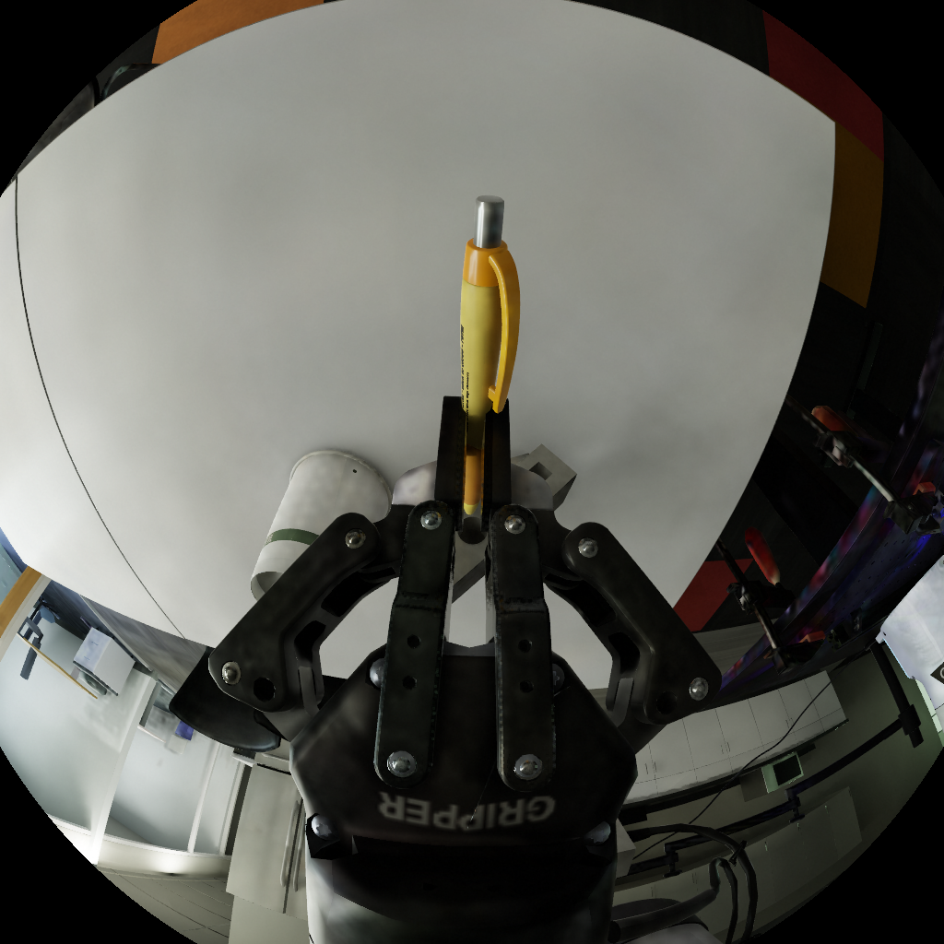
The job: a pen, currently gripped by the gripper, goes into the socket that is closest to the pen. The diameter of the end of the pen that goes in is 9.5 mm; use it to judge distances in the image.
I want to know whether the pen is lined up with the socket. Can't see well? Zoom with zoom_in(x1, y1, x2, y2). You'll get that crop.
zoom_in(420, 450, 530, 560)
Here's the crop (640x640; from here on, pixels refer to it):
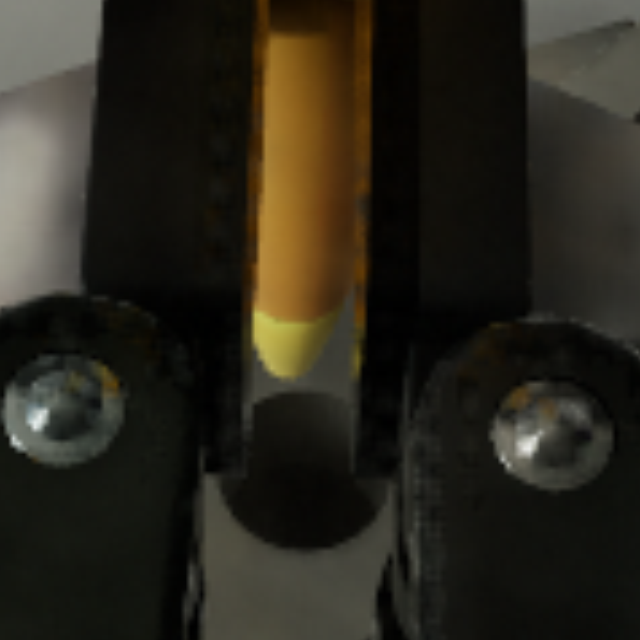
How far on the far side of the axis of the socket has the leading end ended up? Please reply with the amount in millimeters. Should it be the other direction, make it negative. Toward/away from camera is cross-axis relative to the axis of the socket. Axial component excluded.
4.5
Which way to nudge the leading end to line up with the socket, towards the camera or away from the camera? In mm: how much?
4.5 mm towards
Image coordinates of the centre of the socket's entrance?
[304, 469]
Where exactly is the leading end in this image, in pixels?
[289, 356]
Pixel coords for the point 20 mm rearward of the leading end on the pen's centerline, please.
[296, 239]
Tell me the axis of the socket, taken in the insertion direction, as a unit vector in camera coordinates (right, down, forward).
[-0.02, 0.52, 0.85]
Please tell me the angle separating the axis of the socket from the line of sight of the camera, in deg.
22
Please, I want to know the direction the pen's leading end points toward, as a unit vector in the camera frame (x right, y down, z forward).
[-0.03, 0.52, 0.85]
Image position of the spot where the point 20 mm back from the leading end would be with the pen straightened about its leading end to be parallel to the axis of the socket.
[293, 240]
